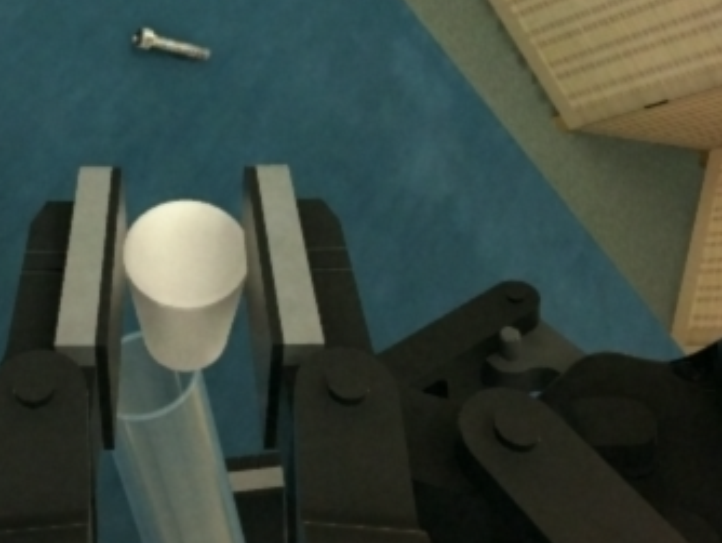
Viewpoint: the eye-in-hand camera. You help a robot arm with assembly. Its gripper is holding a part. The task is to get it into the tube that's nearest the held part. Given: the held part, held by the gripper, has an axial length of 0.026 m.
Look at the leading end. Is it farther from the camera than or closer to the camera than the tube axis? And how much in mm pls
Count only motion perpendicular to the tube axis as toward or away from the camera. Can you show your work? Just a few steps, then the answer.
Leading end at (185, 333), tube at (144, 370)
Gap along the axis ≈ 8.5 mm
Pushed straight in, it lands at (193, 366)
Its miss has a component of 10.2 px closer to the camera
Scale that way ≈ 4.14 px/mm
Offset = 10.2 / 4.14 = 2.5 mm
Answer: closer, 2.5 mm

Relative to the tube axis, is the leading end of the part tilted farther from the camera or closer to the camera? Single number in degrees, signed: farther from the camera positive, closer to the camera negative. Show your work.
Leading end at (185, 333)
20 mm back along its center line: (186, 271)
If it were straight, that would be at (163, 250)
The difference has a component of 22.3 px closer to the camera
At about 4.0 px/mm, that's 22.3 / 4.0 = 5.6 mm
Its rear end leans asin(5.6 / 20) = 16° that way, so its leading end points farther from the camera
Answer: +16

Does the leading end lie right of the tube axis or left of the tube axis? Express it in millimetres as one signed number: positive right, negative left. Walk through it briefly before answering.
Leading end at (185, 333), tube at (144, 370)
Gap along the axis ≈ 8.5 mm
Pushed straight in, it lands at (193, 366)
Its miss has a component of 48.9 px right
Scale that way ≈ 5.37 px/mm
Offset = 48.9 / 5.37 = 9.1 mm
Answer: +9.1

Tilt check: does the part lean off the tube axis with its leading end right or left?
left

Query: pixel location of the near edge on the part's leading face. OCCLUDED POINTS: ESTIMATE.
(195, 372)

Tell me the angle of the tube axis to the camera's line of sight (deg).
43°

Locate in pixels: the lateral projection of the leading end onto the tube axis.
(134, 338)
